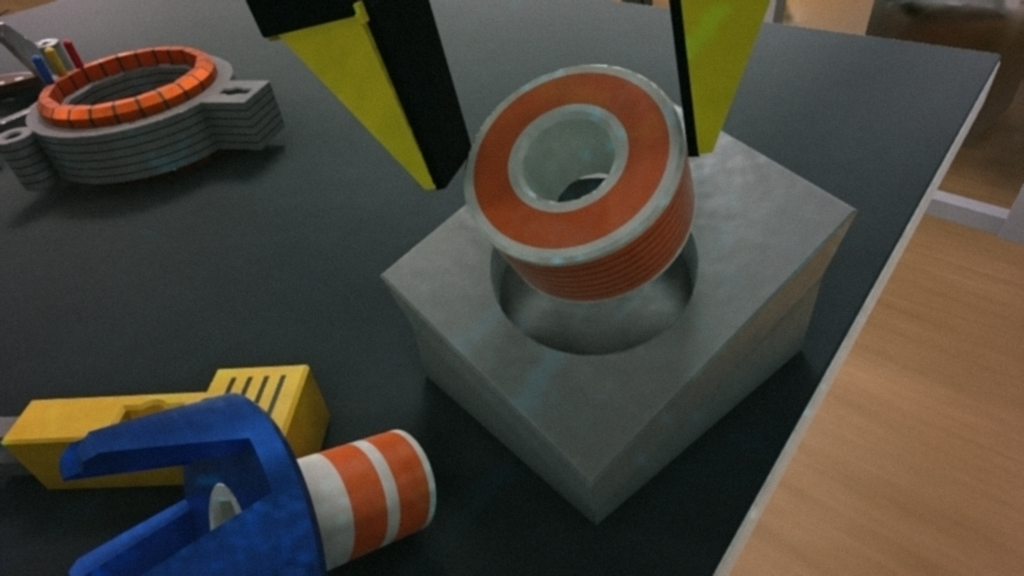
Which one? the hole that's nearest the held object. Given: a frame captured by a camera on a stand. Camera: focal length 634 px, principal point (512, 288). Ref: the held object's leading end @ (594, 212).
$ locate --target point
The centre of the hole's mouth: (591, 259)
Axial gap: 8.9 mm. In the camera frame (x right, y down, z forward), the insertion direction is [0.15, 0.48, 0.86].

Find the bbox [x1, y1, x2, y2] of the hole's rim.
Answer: [489, 178, 697, 355]
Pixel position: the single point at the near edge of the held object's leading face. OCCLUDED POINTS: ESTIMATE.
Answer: (603, 303)
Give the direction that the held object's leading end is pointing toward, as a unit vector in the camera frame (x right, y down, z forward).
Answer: [0.35, 0.36, 0.87]
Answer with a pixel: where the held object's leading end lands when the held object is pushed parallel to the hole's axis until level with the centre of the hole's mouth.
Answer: (595, 234)
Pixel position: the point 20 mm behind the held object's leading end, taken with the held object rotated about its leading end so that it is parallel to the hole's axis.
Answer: (590, 153)
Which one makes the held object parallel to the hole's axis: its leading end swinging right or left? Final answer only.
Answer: left
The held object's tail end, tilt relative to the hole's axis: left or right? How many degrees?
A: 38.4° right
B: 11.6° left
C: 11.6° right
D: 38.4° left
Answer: B
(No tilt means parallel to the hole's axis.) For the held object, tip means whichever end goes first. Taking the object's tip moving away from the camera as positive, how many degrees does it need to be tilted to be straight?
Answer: -6.6°
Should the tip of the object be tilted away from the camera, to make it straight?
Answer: No
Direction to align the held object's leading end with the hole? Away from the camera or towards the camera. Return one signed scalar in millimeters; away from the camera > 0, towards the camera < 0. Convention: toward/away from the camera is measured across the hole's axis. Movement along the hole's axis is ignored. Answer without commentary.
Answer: -7.0
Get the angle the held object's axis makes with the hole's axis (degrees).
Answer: 13.3°
